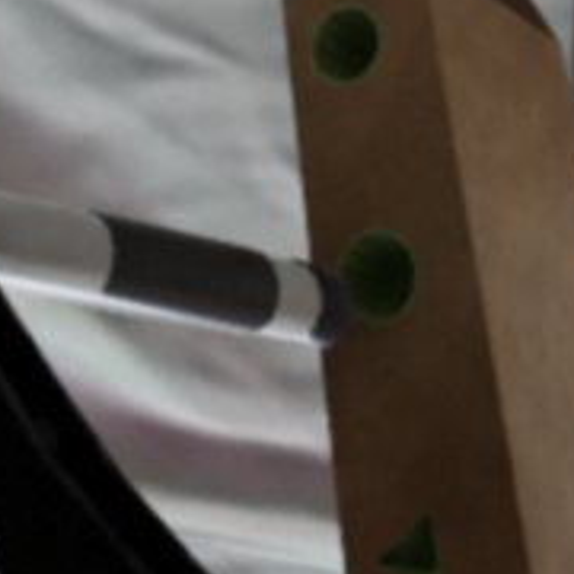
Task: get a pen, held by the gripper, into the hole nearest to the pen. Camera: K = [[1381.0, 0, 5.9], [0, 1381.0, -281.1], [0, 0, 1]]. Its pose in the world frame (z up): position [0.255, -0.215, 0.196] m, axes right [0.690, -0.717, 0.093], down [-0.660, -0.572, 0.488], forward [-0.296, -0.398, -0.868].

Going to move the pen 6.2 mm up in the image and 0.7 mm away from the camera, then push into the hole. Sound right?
Not yet. Tilt the pen's rear end 4 degrees up in the image, pivoting on its leading end. Then make that move, and guide it straight in.

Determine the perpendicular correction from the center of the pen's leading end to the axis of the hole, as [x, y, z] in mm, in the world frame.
[4.2, 1.1, -4.5]

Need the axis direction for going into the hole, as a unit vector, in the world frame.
[0.00, -0.97, -0.23]

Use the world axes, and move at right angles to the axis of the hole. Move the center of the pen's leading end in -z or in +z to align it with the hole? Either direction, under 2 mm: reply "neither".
-z

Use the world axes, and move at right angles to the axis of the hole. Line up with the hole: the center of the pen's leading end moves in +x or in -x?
+x
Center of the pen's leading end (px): [323, 307]
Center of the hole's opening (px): [376, 275]
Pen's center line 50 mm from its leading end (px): [62, 251]
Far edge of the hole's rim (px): [341, 262]
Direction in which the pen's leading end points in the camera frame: [0.70, 0.38, 0.61]
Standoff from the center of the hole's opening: 11.4 mm
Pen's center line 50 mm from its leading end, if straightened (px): [73, 217]
